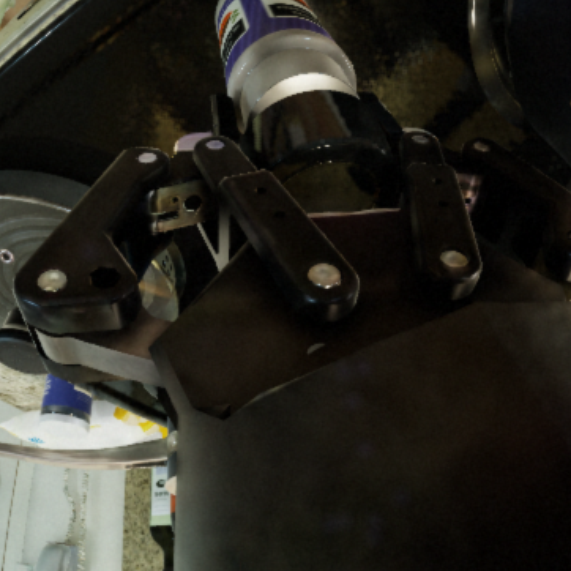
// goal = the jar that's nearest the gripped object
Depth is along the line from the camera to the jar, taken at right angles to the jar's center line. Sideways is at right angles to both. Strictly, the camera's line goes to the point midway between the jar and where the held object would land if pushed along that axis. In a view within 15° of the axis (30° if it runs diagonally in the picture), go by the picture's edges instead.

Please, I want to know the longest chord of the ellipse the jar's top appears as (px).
119
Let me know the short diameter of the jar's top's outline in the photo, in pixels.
97
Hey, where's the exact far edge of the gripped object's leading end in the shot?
(327, 190)
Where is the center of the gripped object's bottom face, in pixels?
(310, 147)
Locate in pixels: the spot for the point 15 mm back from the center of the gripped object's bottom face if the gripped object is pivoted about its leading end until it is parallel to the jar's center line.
(322, 178)
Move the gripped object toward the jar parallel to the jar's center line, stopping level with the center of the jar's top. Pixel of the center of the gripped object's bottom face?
(305, 134)
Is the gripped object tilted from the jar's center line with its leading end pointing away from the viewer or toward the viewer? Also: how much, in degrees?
7° toward
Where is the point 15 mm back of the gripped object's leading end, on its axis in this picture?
(320, 183)
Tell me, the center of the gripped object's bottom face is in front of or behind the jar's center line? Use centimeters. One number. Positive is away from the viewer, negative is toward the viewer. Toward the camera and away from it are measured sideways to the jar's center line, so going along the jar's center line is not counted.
0.3
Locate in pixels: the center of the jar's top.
(306, 126)
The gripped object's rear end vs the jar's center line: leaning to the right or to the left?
left
